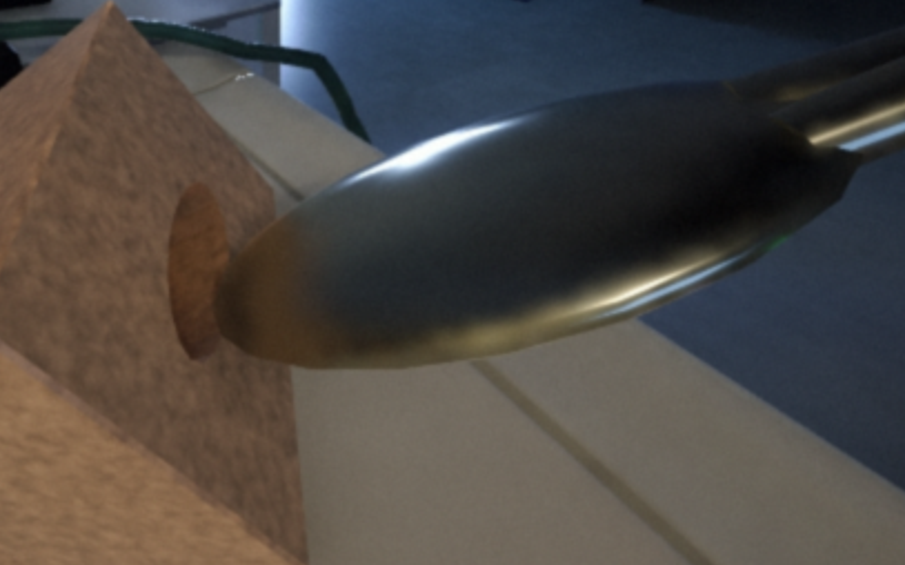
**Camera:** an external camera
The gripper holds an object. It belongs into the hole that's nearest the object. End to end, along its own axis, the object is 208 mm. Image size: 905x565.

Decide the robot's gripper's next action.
Tilt the object's back end 2.4 degrees up in the image and 2.1 degrees towards the camera, pivoting on its leading end. Shift the object 7 mm up in the image and 3 mm away from the camera. Then slide it straight in.
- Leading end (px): (211, 307)
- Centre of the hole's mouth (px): (201, 259)
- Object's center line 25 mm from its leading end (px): (402, 243)
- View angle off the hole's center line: 63.5 degrees
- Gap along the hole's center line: 0 mm
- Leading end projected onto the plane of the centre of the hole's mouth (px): (211, 308)
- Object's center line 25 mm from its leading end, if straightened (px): (397, 235)
